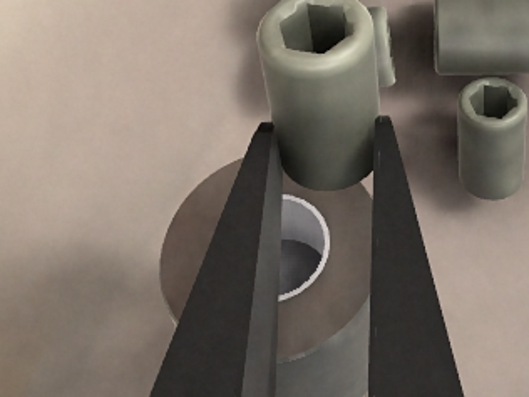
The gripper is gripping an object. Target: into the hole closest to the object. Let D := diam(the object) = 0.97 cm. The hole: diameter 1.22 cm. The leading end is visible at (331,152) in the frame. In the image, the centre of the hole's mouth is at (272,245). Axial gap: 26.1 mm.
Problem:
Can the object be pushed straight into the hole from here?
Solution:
Not yet. Tilt the object's back end 5° toward the viewer, pivoting on its leading end. Shift the object 7.7 mm to the left and 6.5 mm away from the viewer. Then slide it straight in.
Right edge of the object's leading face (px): (382,140)
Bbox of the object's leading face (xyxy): [279, 111, 383, 196]
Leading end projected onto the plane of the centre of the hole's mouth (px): (348,282)
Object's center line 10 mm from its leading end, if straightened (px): (323,86)
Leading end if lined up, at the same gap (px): (241,113)
